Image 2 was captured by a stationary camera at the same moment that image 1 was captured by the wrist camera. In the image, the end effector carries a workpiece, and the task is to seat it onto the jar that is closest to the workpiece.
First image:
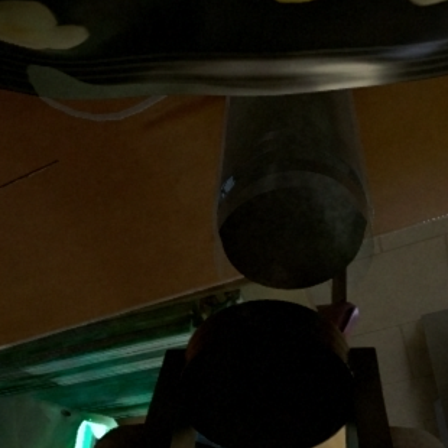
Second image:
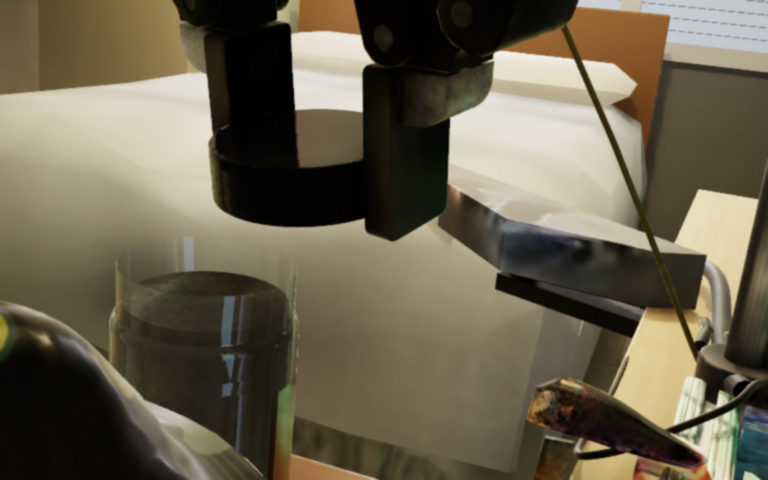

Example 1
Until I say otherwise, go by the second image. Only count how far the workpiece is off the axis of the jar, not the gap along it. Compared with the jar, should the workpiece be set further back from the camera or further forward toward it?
Further forward
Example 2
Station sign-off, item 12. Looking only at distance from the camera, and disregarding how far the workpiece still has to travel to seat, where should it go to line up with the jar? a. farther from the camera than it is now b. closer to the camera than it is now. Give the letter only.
b
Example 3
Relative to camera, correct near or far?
Near
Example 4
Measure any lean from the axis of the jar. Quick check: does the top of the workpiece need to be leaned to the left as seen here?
No.
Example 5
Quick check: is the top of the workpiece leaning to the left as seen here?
Yes.
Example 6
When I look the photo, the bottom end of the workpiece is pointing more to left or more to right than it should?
right
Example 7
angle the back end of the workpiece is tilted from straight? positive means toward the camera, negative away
+6.7°
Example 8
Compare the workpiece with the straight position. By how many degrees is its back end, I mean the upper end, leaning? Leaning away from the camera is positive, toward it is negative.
-6.7°
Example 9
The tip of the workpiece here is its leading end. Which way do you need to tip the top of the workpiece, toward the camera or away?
away
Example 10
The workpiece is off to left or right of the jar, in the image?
Right
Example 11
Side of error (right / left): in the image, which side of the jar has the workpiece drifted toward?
Right
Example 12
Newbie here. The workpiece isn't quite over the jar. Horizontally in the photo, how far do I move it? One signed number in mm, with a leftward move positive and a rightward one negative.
+22.0 mm
